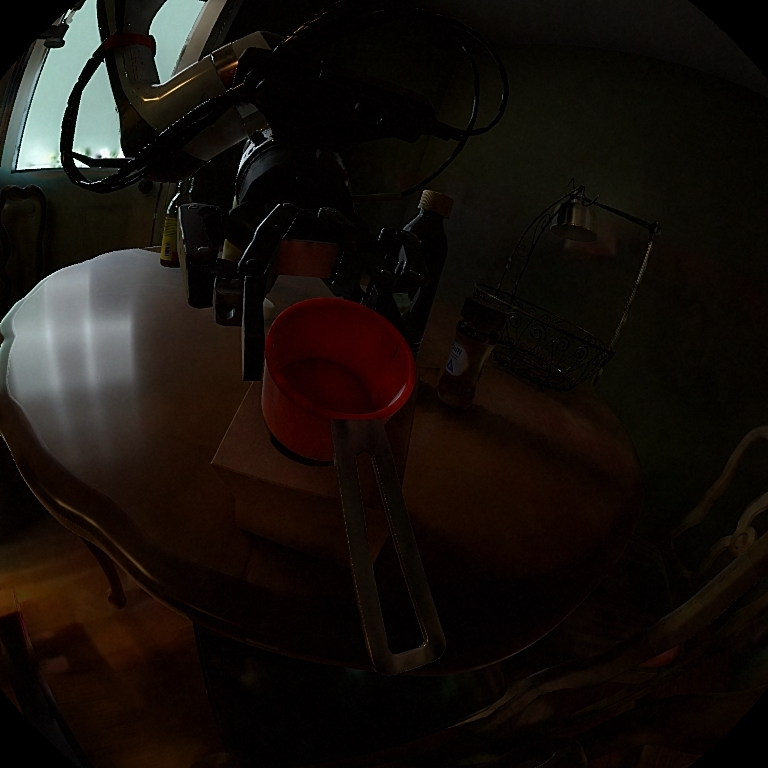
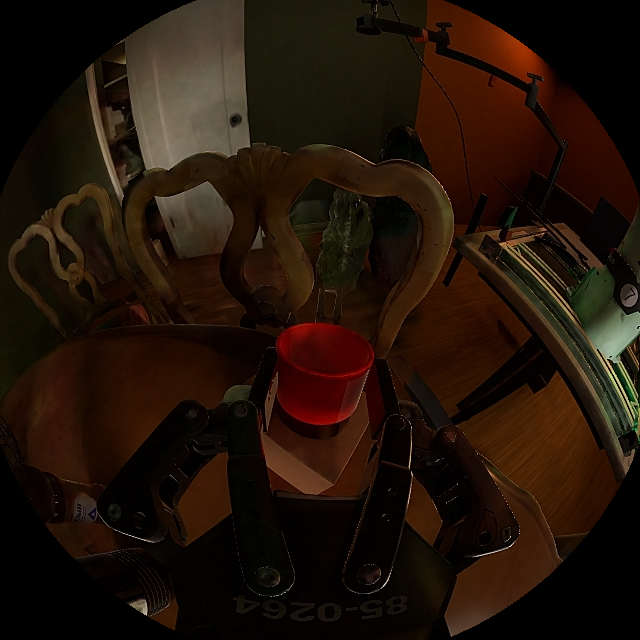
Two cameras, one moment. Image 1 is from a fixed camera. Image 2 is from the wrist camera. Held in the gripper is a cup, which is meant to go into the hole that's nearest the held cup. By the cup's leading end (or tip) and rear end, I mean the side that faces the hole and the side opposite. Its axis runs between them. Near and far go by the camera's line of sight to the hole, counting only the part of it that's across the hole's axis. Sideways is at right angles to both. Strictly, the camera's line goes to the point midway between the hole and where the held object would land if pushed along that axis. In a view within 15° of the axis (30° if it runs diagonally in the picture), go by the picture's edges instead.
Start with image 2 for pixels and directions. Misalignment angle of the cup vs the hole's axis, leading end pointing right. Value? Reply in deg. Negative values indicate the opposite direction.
16

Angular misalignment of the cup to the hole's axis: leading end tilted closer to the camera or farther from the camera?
Closer

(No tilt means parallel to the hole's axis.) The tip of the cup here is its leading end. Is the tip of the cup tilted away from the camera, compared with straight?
No
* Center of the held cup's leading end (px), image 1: (321, 405)
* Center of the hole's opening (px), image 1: (322, 413)
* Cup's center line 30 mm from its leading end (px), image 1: (340, 360)
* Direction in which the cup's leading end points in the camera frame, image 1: [-0.36, 0.55, 0.75]
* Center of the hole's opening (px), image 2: (312, 402)
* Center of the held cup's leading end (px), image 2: (317, 394)
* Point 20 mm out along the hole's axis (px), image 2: (324, 383)
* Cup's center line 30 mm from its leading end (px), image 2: (324, 353)
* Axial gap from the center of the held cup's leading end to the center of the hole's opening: 8 mm
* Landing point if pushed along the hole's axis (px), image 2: (313, 401)
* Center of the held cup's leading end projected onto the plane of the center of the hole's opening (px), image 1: (322, 415)

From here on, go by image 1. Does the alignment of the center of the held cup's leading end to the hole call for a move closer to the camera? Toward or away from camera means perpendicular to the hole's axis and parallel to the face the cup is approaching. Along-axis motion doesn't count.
No

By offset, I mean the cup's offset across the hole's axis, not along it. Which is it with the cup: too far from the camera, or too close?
Too close to the camera, 1 mm.
